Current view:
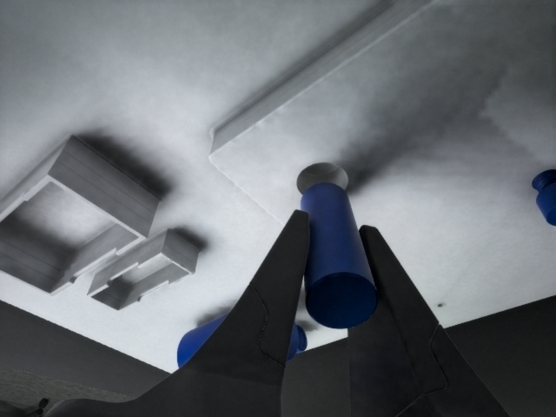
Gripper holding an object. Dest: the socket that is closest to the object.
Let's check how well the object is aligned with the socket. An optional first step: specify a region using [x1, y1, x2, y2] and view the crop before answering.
[120, 137, 400, 417]
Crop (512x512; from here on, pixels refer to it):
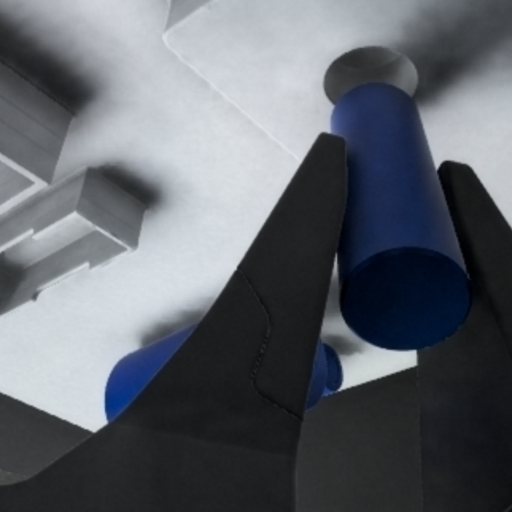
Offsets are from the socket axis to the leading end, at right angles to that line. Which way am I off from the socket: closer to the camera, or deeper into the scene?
Deeper into the scene.
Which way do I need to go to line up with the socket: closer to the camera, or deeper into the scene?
Closer to the camera.
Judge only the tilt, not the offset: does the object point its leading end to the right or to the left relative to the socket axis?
left
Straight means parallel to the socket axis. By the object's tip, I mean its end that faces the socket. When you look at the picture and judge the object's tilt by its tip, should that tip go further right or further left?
The tip should go further right.
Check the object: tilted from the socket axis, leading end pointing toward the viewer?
no
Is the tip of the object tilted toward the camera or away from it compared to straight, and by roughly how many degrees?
Away from the camera, 18°
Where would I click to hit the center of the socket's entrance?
[370, 83]
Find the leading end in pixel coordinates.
[374, 122]
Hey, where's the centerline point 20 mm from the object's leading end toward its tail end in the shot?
[384, 179]
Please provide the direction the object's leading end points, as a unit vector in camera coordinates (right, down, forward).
[0.03, -0.45, 0.89]
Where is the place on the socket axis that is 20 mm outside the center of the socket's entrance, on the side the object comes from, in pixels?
[377, 165]
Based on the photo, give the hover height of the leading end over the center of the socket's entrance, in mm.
6.1
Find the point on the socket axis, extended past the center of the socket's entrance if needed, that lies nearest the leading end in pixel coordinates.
[372, 106]
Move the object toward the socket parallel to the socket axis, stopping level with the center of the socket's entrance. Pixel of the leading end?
[372, 99]
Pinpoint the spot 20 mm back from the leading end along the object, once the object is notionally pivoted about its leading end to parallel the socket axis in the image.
[382, 210]
